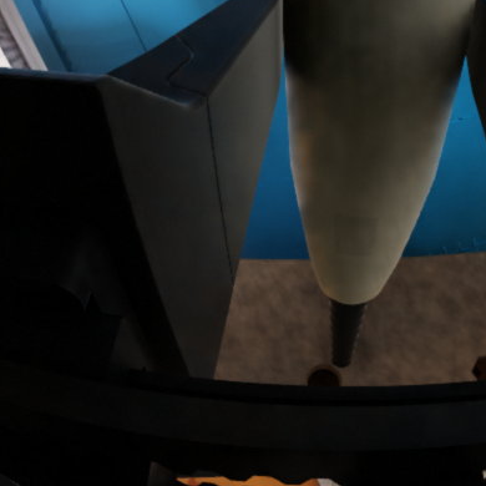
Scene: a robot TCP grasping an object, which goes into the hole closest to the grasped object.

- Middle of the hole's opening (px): [323, 381]
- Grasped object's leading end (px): [341, 359]
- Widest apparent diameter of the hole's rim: 37 px
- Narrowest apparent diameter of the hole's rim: 33 px
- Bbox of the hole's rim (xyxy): [305, 364, 341, 397]
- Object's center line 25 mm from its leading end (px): [346, 313]
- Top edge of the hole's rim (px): [323, 364]
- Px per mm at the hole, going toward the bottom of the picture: 2.9
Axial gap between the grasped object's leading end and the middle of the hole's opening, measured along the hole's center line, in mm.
Can't tell exactly when looking along the axis: probably 0 to 17 mm. A side view would settle it.
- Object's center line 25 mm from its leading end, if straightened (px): [344, 353]
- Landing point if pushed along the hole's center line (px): [340, 360]
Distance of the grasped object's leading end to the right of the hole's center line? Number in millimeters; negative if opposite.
+5.3
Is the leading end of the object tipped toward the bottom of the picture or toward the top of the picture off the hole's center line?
Down
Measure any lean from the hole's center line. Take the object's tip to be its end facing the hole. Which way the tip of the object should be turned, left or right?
It should be turned to the right.
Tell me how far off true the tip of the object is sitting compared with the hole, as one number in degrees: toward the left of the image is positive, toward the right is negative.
2°
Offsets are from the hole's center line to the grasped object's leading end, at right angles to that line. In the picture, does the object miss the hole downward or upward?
It misses upward in the picture.
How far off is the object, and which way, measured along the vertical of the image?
6.9 mm toward the top
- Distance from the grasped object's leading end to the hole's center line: 8.7 mm
